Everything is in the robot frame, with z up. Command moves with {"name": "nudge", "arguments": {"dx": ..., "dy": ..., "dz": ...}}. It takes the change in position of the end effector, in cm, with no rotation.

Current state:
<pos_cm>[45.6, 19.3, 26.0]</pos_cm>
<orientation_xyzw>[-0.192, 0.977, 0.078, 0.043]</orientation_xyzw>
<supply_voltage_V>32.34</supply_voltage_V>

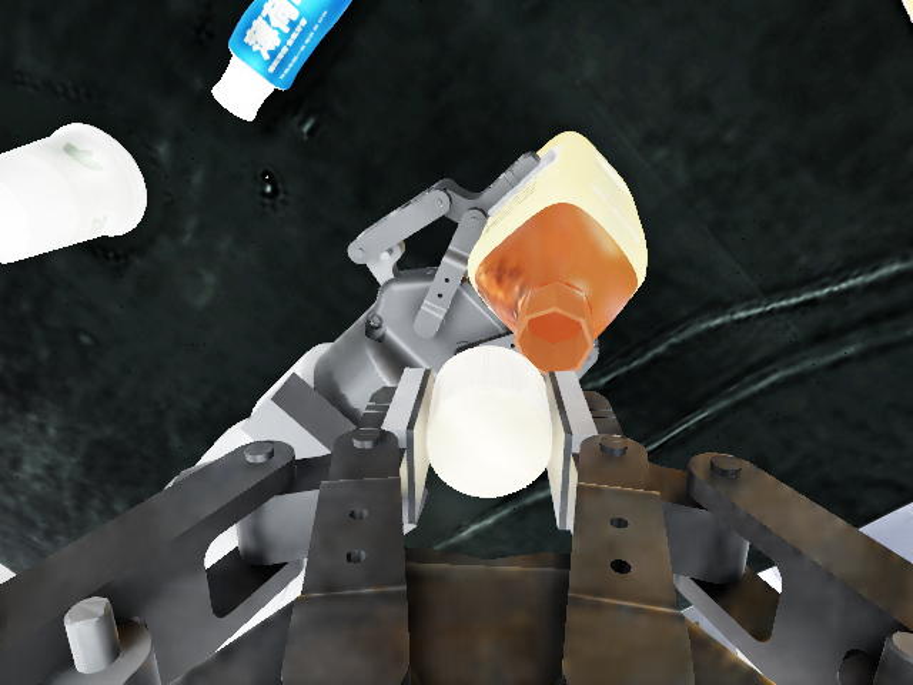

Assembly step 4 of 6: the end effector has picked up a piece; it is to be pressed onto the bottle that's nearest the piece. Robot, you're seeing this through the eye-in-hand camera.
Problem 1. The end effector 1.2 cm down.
{"name": "nudge", "arguments": {"dx": 0.0, "dy": 0.0, "dz": -1.2}}
